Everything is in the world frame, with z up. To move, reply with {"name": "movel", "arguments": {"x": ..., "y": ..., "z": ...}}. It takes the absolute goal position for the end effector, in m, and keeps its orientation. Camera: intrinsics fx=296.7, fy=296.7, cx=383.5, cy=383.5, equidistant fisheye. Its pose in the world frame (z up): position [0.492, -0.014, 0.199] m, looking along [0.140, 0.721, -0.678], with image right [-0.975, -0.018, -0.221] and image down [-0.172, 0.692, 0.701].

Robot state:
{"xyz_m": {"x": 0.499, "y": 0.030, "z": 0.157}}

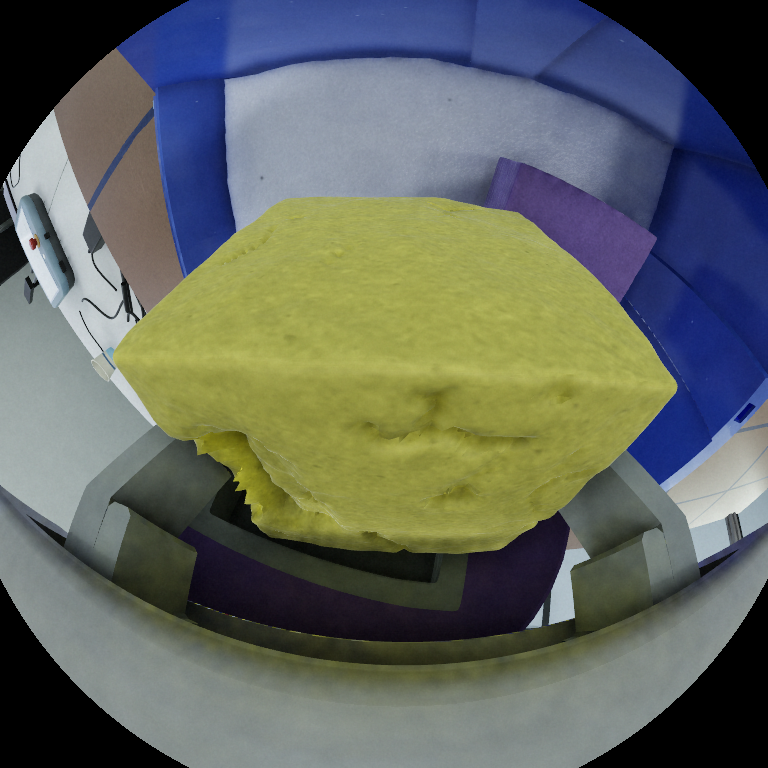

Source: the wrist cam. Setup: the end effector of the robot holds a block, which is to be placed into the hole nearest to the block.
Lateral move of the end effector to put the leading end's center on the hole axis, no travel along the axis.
{"name": "movel", "arguments": {"x": 0.512, "y": 0.030, "z": 0.159}}
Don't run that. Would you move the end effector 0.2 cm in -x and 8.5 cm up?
{"name": "movel", "arguments": {"x": 0.497, "y": 0.030, "z": 0.242}}
